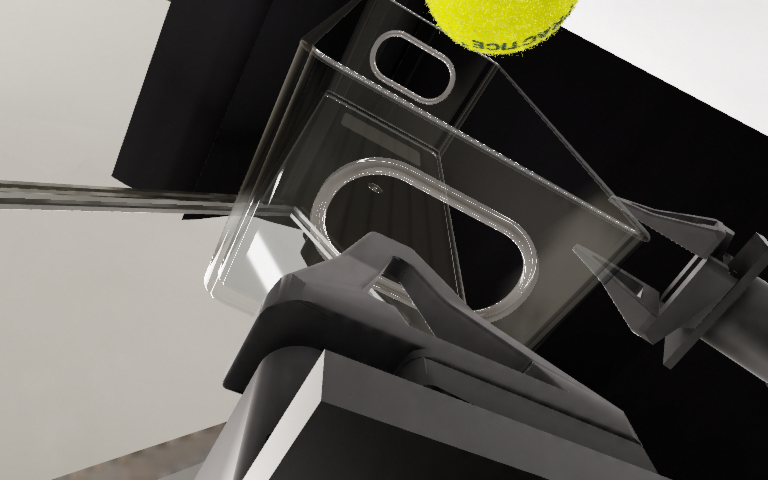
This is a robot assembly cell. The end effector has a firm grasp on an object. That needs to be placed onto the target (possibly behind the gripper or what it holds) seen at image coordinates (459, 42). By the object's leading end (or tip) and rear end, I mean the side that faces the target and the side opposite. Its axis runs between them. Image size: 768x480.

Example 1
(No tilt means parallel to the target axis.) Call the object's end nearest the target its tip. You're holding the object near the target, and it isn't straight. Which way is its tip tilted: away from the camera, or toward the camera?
toward
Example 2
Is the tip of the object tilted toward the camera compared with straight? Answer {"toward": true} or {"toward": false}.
{"toward": true}
